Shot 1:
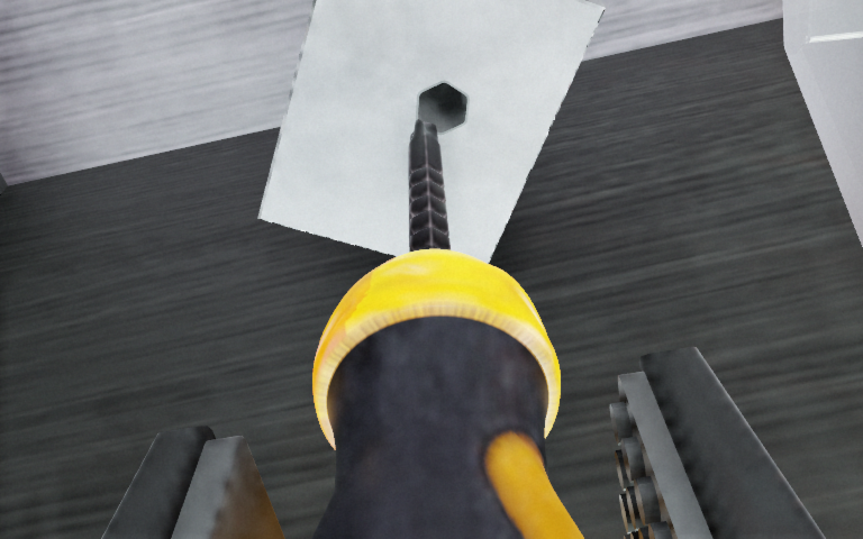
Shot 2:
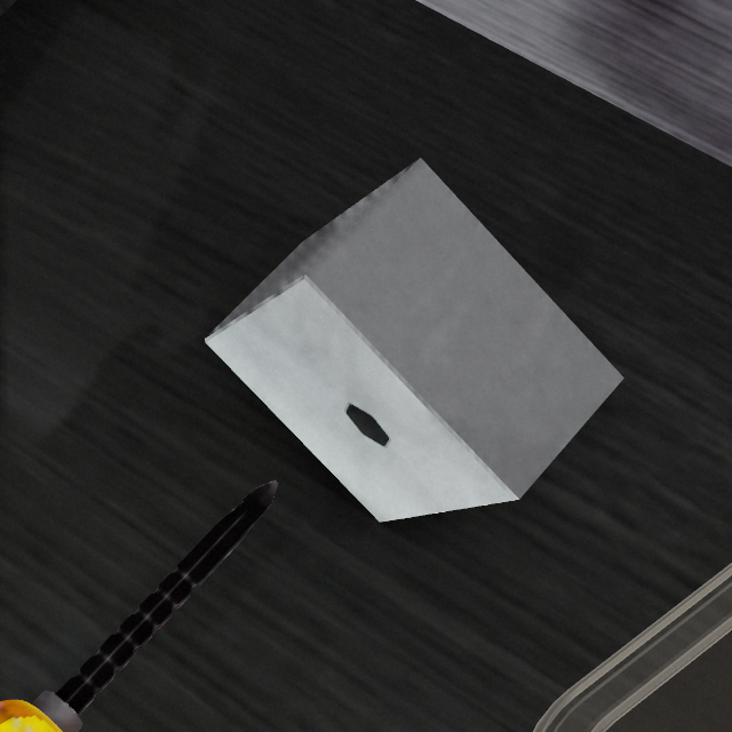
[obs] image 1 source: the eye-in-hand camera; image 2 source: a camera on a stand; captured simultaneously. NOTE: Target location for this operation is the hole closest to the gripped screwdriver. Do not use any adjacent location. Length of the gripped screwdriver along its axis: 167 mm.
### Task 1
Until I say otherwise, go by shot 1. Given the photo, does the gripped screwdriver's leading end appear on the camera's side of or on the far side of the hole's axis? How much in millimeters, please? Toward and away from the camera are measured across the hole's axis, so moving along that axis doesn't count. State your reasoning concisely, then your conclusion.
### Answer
Shot 1: leading end at [422, 123], hole at [442, 108]
Shot 2: leading end at [275, 481], hole at [367, 425]
Let g be the gap along the axis, d the offset away from shot 1's camera, and s the offset to the right in shot 1
s ≈ -4.1 mm
In shot 1 it looks 2.5 mm out along the axis: 0.39 g + 0.92 d + 0.03 s = 2.5
In shot 2 it looks 19.5 mm out along the axis: 0.95 g + 0.31 d - 0.06 s = 19.5
Solving: g = 22.4 mm, d = -6.7 mm
So: 6.7 mm to the camera's side

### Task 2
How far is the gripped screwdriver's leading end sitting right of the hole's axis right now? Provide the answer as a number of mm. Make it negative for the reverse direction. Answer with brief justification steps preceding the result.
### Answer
Leading end at [422, 123], hole at [442, 108]
Gap along the axis ≈ 22.6 mm
Pushed straight in, it lands at [421, 79]
Its miss has a component of 19.2 px left
Scale that way ≈ 4.67 px/mm
Offset = 19.2 / 4.67 = 4.1 mm
So: -4.1

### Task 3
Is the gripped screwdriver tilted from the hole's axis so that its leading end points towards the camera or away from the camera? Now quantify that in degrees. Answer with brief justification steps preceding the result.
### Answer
Leading end at [422, 123]
50 mm back along its center line: [430, 257]
If it were straight, that would be at [425, 274]
The difference has a component of 16.4 px towards the camera
At about 6.09 px/mm, that's 16.4 / 6.09 = 2.7 mm
Its back end leans asin(2.7 / 50) = 3° that way, so its leading end points away from the camera
So: 3° away
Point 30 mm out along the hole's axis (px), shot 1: [447, 172]
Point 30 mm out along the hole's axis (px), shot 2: [265, 534]
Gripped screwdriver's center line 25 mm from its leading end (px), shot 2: [186, 577]
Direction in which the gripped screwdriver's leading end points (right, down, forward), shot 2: [0.63, -0.67, 0.40]
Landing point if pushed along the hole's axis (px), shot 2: [353, 399]
